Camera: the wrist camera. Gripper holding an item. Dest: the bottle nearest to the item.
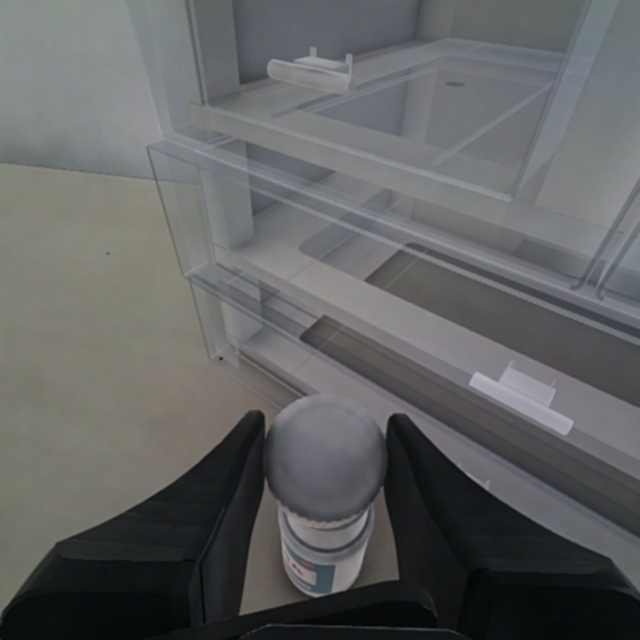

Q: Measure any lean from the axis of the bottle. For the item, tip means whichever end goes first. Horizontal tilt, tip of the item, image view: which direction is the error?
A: Left
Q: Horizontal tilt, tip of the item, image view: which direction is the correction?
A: Right
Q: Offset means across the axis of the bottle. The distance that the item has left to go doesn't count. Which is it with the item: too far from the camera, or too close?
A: Too close to the camera, 2.0 mm.
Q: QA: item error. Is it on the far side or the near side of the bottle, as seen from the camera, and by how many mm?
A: Near side, 2.0 mm
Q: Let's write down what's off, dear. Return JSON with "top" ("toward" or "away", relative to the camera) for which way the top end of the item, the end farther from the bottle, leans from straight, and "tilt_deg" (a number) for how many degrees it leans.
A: {"top": "toward", "tilt_deg": 15}
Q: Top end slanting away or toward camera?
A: toward
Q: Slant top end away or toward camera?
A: away
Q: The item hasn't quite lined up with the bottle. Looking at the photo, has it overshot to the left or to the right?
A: It has overshot to the left.
